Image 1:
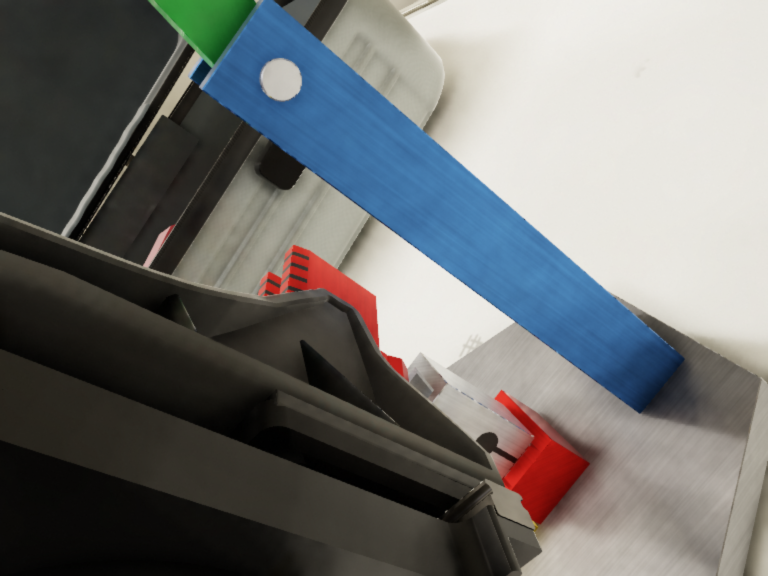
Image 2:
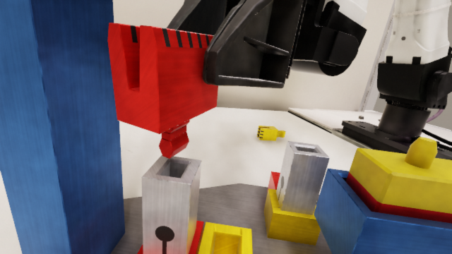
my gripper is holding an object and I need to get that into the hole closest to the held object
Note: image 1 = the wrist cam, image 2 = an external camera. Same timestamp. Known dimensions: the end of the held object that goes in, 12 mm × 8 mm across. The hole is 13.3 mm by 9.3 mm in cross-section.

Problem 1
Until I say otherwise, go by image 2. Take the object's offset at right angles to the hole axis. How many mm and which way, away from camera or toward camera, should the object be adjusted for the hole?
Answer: 3.1 mm toward the camera.

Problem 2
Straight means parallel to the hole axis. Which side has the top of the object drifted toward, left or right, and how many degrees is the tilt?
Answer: Left, 2°

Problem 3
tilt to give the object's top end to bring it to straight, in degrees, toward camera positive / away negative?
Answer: -5°

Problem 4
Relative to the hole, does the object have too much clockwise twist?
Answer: Yes.
